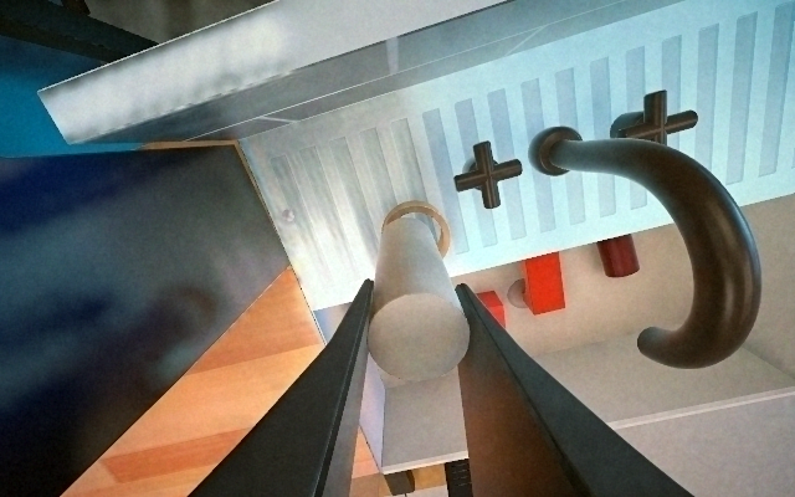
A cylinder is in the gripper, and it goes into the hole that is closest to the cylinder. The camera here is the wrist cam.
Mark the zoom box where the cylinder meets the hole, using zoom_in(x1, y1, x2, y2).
zoom_in(270, 170, 500, 400)
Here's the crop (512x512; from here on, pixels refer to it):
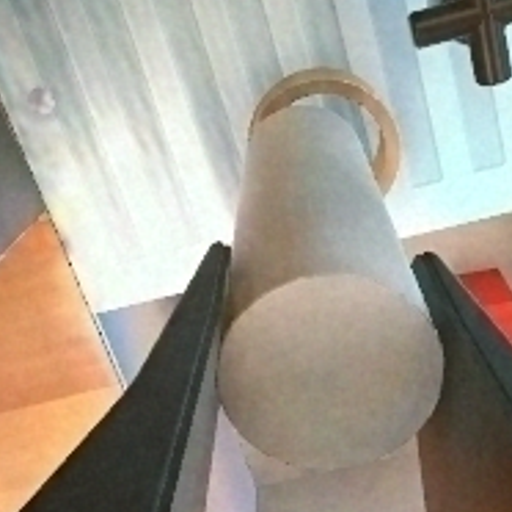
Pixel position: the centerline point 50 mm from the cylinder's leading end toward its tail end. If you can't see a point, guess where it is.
(314, 249)
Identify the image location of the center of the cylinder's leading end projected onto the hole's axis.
(326, 168)
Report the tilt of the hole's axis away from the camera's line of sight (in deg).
18°
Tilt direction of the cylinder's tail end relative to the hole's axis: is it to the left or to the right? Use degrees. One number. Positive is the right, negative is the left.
1
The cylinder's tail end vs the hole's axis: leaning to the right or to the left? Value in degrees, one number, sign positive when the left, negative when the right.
-1
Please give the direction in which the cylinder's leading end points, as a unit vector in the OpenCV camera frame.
[-0.01, -0.32, 0.95]
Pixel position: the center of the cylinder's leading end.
(303, 162)
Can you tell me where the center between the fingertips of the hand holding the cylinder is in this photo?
(313, 259)
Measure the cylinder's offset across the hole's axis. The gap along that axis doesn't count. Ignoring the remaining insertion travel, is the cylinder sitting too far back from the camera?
No.
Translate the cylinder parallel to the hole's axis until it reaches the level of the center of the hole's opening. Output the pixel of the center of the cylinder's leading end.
(302, 149)
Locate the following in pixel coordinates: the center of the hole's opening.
(324, 155)
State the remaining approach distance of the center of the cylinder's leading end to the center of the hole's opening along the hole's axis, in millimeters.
10 mm
